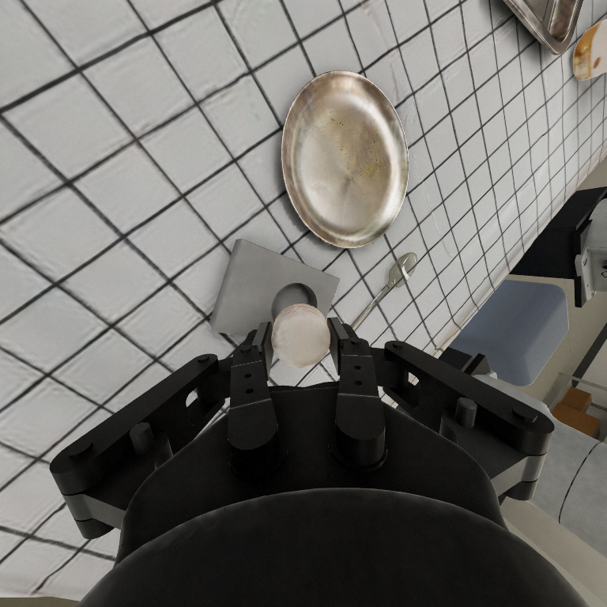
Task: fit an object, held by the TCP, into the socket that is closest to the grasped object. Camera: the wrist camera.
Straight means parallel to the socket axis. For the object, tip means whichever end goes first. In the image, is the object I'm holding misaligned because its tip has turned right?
Yes
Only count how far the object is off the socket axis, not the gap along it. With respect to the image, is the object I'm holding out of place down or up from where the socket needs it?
down
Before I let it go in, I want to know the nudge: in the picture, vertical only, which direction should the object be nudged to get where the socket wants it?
Up
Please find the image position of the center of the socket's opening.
(295, 308)
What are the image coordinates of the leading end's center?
(300, 329)
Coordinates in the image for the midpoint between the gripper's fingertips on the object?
(300, 336)
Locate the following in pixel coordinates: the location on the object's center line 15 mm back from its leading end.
(300, 339)
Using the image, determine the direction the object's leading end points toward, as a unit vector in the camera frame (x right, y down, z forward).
[-0.04, -0.29, 0.96]
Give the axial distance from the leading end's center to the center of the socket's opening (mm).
31.0
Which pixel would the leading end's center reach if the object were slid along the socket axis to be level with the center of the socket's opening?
(284, 318)
